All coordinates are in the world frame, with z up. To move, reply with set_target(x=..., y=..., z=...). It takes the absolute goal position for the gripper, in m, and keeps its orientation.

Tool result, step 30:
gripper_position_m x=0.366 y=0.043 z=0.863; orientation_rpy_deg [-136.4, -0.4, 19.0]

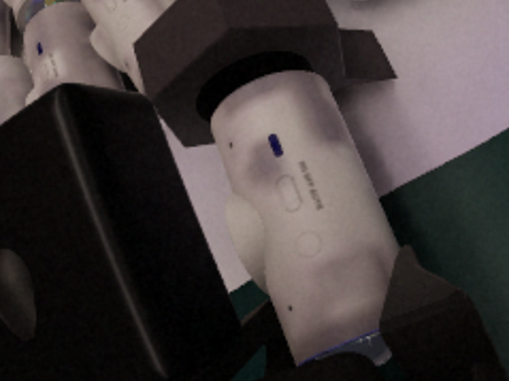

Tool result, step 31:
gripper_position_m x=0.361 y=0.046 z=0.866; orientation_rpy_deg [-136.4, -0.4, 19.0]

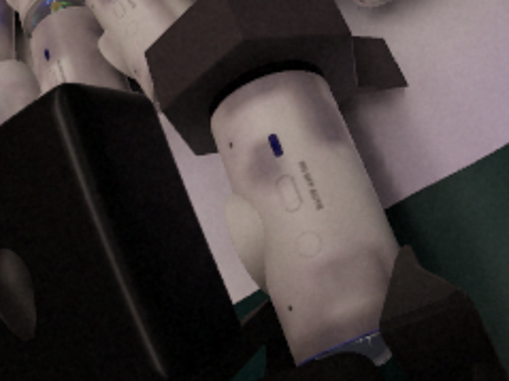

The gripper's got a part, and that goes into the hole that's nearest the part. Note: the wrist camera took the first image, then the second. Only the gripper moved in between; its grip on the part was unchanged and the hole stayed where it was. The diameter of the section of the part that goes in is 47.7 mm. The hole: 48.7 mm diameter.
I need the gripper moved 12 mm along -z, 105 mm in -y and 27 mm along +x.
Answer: set_target(x=0.388, y=-0.059, z=0.854)
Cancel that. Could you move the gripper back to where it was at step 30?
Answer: set_target(x=0.366, y=0.043, z=0.863)
